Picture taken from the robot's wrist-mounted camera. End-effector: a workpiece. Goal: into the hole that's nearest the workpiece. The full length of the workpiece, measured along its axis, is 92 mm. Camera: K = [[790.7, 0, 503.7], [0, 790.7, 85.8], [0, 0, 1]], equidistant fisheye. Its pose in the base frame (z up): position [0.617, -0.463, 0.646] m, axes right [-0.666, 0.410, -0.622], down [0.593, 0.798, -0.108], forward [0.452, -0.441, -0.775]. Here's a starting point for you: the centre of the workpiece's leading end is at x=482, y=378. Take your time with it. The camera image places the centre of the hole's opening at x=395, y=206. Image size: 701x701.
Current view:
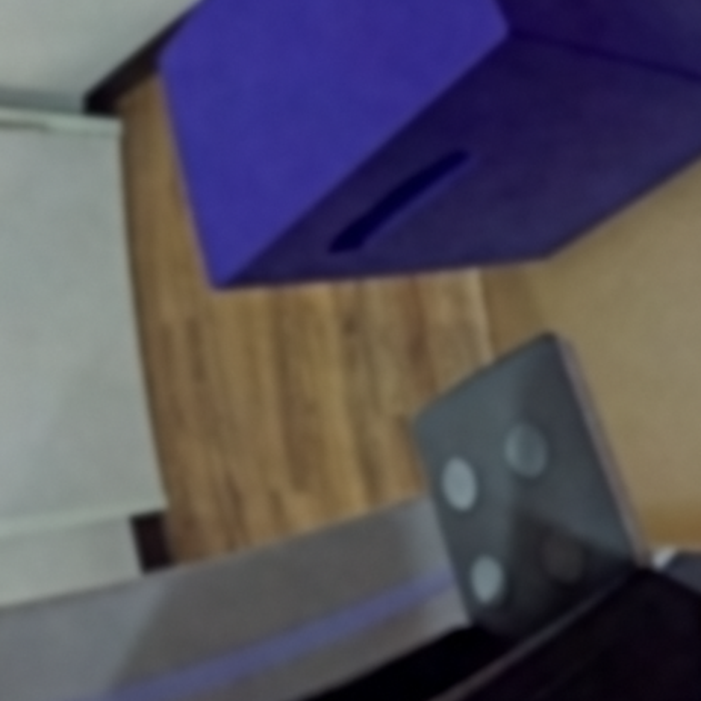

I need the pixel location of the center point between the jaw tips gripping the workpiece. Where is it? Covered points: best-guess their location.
x=564, y=616
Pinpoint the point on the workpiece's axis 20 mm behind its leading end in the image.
x=523, y=506
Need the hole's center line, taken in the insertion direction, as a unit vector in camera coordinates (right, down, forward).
[-0.38, -0.83, 0.42]
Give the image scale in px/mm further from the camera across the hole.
2.2
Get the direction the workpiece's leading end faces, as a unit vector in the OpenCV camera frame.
[-0.29, -0.74, 0.60]
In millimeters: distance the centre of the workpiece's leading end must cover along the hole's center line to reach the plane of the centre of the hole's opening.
28.6 mm
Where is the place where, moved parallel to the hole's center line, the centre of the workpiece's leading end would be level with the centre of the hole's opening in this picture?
x=414, y=206
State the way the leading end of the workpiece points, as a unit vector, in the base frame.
[0.02, -0.98, -0.20]
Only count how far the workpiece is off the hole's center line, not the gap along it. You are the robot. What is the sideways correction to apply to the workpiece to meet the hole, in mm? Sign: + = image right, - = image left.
-2.8 mm
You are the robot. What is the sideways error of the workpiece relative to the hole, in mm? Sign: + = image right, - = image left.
+2.8 mm
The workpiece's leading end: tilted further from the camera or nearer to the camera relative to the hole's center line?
further
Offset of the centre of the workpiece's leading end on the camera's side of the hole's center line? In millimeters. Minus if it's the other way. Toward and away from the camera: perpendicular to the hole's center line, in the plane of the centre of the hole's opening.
-3.1
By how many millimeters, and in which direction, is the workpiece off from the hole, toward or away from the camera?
3.1 mm away from the camera
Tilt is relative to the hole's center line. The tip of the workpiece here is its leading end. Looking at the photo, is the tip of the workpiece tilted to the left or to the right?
To the right.
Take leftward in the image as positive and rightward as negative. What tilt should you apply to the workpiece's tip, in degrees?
5°
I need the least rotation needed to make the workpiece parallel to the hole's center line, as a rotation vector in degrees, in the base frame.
[-12, 1, -4]
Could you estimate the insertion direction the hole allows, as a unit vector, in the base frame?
[-0.05, -1.00, 0.00]
